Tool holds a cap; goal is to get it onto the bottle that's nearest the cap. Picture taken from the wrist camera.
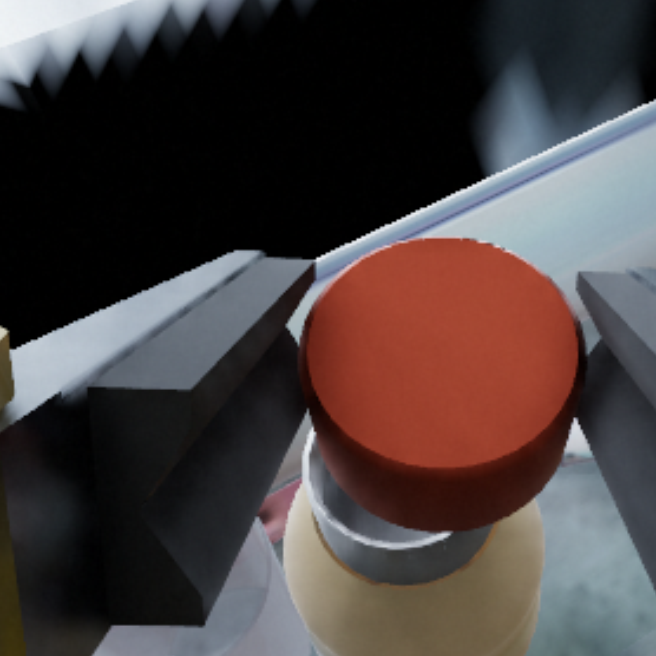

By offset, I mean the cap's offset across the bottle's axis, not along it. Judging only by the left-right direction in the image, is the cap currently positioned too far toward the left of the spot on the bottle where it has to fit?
No

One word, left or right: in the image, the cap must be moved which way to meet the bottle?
left

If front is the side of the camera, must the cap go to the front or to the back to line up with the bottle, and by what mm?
To the back, 3.2 mm.

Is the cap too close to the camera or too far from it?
Too close

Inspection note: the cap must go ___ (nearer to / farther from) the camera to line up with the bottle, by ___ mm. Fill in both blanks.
Farther from, 3.2 mm
